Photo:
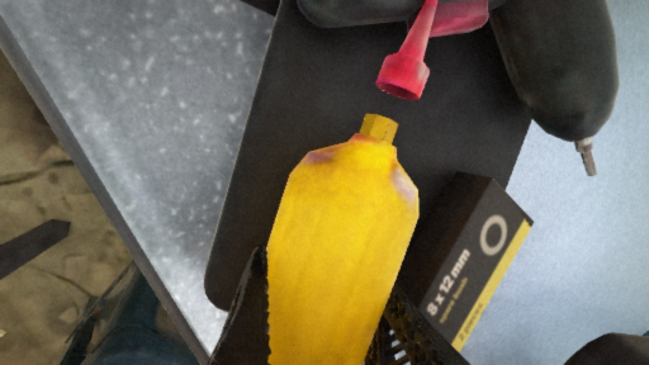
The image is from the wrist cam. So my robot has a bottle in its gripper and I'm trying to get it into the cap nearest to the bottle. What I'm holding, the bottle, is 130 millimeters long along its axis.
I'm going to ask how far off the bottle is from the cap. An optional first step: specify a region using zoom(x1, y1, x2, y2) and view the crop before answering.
zoom(280, 50, 470, 240)
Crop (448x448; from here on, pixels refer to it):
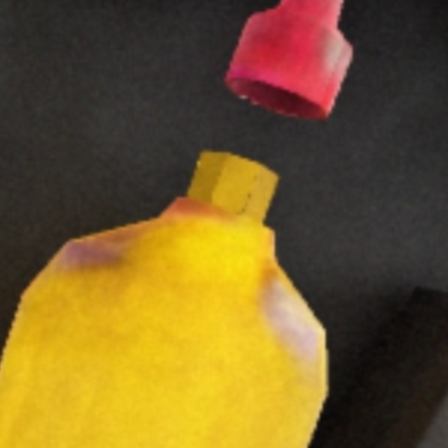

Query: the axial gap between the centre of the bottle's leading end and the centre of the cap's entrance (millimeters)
14

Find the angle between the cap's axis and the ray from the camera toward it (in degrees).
77.0

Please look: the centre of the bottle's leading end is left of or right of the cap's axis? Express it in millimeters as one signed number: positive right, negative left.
-2

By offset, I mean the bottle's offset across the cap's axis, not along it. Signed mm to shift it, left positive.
-2 mm

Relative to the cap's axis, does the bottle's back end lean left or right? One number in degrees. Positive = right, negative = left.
+3.0

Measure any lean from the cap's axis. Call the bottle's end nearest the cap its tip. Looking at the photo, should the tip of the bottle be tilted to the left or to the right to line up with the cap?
To the right.

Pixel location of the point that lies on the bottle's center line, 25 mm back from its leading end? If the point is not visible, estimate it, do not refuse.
(192, 296)

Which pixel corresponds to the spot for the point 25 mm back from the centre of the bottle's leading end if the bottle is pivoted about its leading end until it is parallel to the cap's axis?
(186, 294)

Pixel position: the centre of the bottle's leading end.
(238, 167)

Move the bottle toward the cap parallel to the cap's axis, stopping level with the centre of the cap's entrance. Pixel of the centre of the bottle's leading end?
(268, 92)

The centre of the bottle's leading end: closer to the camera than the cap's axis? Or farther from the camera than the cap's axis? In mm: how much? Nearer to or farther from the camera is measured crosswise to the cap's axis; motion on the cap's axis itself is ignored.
Can't tell exactly from this view: probably between 4 mm closer and 6 mm farther. A closer look or another angle would help.

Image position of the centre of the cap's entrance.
(276, 98)

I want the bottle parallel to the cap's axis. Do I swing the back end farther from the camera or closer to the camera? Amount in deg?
6.8 degrees farther

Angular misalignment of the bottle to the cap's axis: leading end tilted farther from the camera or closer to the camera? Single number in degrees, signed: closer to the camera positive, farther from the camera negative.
-6.8
